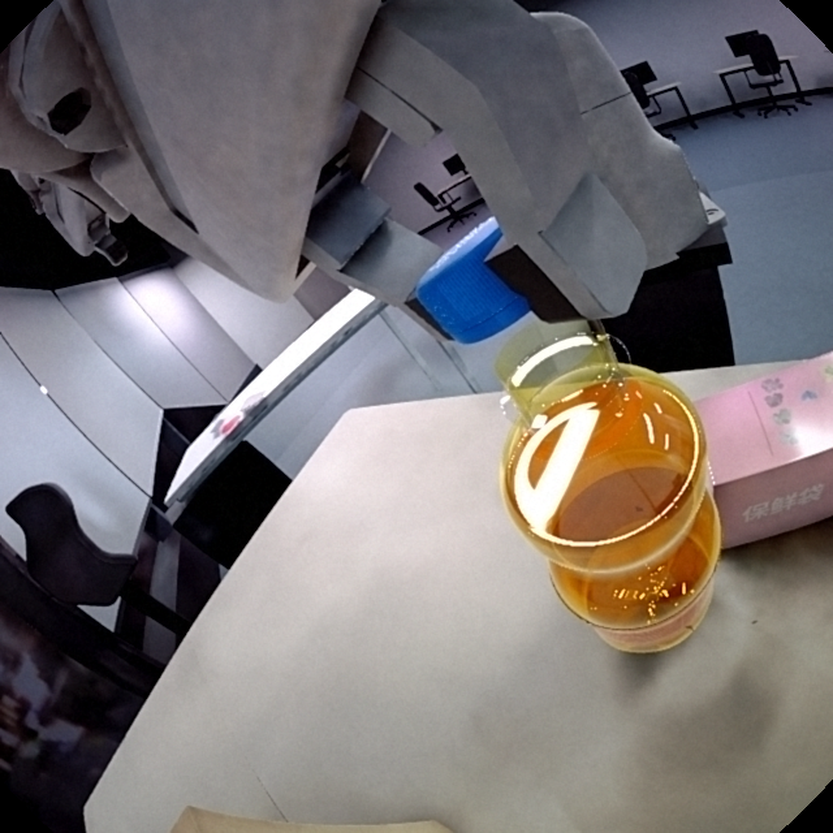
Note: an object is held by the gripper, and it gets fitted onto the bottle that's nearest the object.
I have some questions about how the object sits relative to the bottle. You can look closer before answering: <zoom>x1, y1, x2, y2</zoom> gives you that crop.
<zoom>370, 200, 630, 460</zoom>
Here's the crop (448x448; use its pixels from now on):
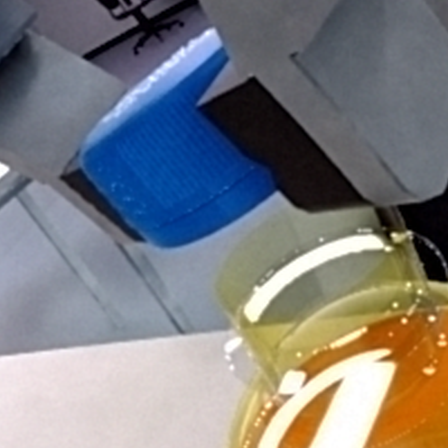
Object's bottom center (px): (242, 172)
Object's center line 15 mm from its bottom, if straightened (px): (175, 64)
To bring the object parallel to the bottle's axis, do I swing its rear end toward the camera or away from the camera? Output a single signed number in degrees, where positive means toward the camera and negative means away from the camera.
+4.5
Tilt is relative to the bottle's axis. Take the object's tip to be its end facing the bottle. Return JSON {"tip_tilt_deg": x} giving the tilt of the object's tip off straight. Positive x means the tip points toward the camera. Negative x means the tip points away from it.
{"tip_tilt_deg": 4.5}
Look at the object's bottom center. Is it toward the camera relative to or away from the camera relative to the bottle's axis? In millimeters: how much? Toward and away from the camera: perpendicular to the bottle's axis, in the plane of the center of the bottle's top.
Away, 2.2 mm
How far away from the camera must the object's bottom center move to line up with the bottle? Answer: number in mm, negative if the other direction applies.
-2.2
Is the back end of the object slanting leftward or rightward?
It slants leftward.
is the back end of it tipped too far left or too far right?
left
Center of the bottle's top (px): (323, 285)
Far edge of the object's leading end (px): (229, 146)
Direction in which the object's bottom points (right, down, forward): [0.67, 0.66, 0.34]
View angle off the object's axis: 74.1°
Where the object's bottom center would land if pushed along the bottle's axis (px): (305, 284)
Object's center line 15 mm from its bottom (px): (160, 73)
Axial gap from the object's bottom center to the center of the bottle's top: 17.6 mm
